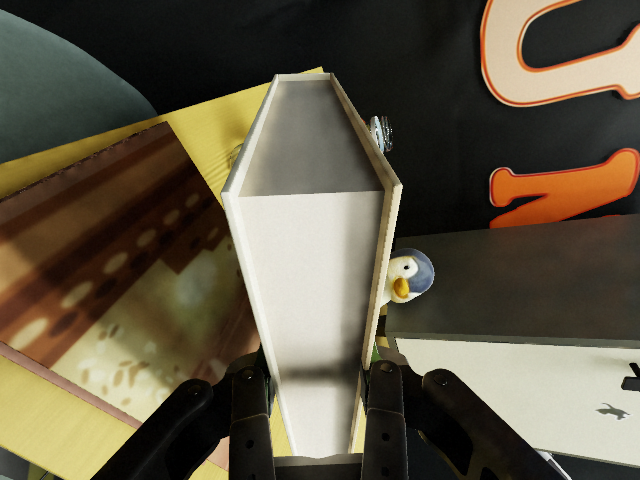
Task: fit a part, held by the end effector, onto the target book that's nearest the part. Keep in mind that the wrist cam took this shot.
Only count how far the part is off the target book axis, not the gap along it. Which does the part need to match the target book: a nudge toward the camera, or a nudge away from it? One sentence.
It needs a nudge away from the camera.
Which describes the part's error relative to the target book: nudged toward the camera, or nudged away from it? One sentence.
It's nudged toward the camera.
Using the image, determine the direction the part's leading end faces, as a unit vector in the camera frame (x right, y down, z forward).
[-1.00, 0.05, -0.03]
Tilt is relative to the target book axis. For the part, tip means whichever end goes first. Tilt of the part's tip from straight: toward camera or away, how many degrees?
Toward, 26°
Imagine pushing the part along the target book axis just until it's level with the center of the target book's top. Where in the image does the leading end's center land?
[195, 287]
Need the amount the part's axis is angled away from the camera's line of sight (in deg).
85 degrees
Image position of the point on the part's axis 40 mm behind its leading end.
[341, 280]
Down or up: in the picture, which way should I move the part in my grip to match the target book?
down
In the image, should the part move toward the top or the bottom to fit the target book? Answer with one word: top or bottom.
bottom
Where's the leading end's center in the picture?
[286, 283]
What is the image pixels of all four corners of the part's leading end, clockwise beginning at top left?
[274, 74], [298, 299], [297, 474], [218, 193]
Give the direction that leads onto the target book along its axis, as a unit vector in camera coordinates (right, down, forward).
[-0.91, 0.10, 0.41]
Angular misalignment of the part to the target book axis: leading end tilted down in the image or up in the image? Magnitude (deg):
down, 2 degrees
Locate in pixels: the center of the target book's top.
[202, 307]
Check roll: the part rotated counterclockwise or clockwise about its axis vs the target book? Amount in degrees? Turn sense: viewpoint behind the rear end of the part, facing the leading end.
counterclockwise, 1 degree
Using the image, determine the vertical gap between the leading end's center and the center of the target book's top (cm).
9.0 cm
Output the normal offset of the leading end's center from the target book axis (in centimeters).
1.9 cm
